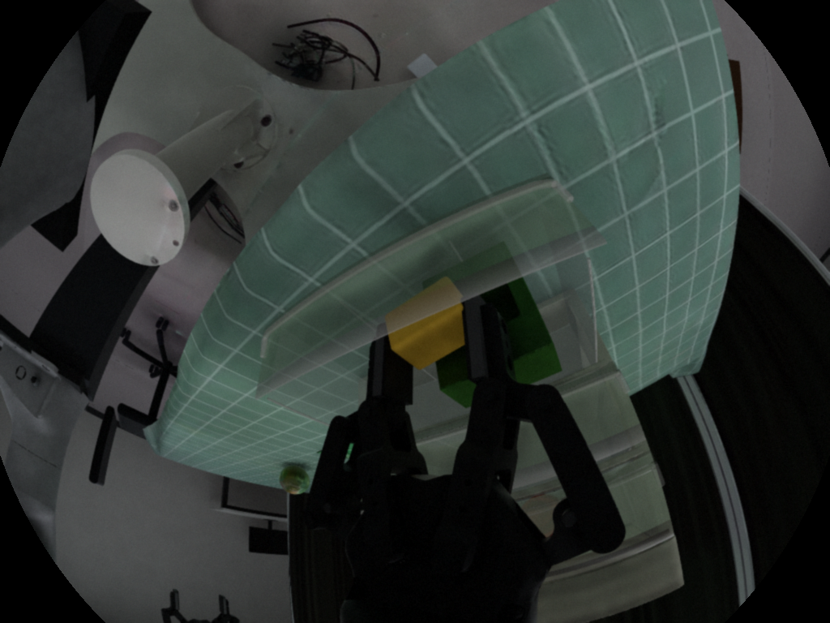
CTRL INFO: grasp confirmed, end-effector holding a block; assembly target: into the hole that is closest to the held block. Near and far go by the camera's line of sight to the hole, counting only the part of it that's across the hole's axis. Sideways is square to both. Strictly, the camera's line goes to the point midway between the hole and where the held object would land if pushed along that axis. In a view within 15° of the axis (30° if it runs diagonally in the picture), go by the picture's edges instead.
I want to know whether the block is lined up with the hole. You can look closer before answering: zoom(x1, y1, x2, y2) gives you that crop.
zoom(360, 220, 610, 470)
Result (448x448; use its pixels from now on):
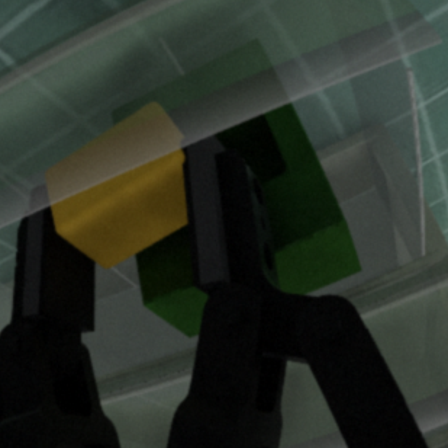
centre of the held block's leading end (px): (151, 209)
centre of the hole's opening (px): (215, 166)
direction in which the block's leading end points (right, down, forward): [0.54, 0.53, 0.66]
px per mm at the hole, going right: 3.6
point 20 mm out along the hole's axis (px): (186, 125)
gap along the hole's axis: 4.4 mm
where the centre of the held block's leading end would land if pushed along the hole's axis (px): (158, 217)
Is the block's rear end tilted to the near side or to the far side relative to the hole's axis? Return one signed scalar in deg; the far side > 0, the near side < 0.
+1
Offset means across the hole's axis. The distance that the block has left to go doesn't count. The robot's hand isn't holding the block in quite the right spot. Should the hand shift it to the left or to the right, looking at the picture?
It should shift it to the right.
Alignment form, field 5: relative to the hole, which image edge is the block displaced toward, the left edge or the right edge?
Left edge
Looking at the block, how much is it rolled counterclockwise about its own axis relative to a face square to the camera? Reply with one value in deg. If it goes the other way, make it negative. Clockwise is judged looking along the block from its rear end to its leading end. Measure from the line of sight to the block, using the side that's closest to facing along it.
-19
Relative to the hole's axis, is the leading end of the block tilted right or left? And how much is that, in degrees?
right, 1°
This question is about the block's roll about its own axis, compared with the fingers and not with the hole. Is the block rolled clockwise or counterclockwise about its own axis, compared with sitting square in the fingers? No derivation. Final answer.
counterclockwise
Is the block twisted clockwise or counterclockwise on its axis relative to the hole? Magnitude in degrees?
counterclockwise, 8°
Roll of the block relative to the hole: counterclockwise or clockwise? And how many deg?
counterclockwise, 8°
